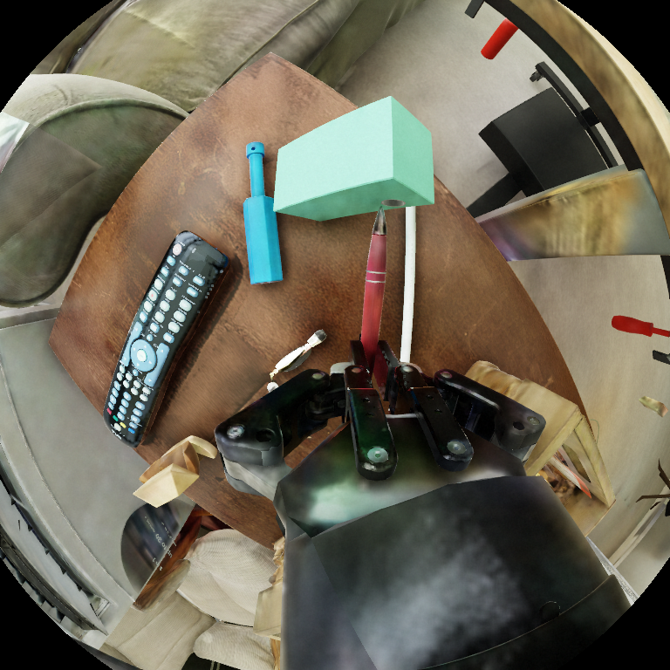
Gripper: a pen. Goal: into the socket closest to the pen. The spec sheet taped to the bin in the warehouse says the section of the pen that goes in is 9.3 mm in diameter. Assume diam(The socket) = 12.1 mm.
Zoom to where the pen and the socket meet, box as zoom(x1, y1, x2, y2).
zoom(350, 170, 450, 270)
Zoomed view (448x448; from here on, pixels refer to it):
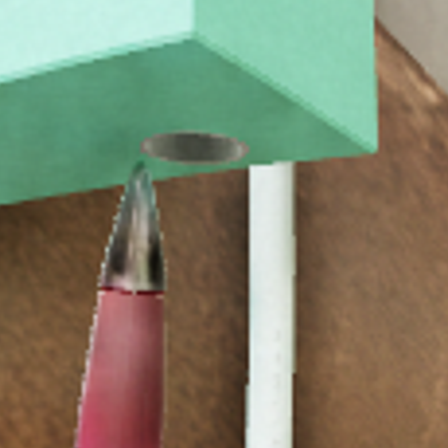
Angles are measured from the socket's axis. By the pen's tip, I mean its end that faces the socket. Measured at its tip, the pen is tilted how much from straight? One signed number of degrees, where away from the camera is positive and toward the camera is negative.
-12°
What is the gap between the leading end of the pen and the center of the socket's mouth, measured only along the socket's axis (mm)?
2.7 mm
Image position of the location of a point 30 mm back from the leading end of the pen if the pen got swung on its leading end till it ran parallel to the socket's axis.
(135, 399)
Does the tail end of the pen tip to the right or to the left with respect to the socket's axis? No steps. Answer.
left
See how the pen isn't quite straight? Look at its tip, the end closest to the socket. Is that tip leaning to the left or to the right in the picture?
Right
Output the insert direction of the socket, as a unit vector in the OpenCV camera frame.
[0.04, -0.98, -0.18]
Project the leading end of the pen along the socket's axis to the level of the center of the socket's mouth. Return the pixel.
(142, 136)
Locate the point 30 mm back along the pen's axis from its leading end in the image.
(123, 398)
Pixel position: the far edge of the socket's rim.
(192, 162)
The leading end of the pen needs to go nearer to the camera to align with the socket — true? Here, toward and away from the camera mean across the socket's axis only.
no
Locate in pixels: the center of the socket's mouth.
(193, 148)
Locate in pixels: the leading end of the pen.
(141, 156)
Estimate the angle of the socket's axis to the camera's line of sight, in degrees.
73°
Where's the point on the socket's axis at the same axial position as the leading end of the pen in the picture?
(193, 168)
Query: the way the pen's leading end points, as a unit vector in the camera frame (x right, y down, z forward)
[0.05, -0.92, -0.38]
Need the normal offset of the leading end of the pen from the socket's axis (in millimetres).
7.7 mm
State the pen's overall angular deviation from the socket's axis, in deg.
12°
